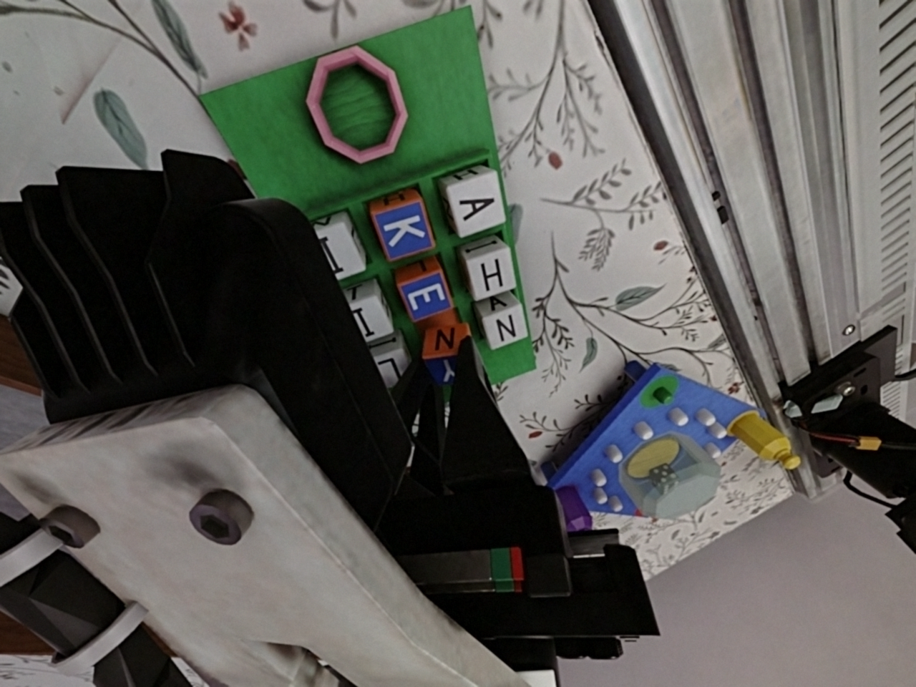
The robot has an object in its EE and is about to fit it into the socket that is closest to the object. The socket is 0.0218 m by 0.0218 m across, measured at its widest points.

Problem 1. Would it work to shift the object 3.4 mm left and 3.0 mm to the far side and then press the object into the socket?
No. Swing the object's back end 18° right and 5° to the near side, pivoting on its leading end. Turn it 2° counterclockwise, as seen from its back end. Then make that move, and guide it straight in.
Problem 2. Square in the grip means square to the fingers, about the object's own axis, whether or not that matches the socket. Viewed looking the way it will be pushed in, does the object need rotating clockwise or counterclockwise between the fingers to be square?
counterclockwise
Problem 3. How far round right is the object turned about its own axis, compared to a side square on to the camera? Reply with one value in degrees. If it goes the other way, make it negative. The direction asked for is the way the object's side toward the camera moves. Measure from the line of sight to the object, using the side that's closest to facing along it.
-17
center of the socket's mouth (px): (441, 334)
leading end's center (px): (451, 340)
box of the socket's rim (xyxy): [412, 307, 468, 358]
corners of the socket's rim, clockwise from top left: (412, 323), (457, 307), (468, 343), (427, 358)
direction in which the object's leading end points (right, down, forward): [0.04, -0.68, 0.73]
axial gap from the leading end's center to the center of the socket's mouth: 12.7 mm
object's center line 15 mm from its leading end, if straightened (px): (458, 357)
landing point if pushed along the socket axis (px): (446, 327)
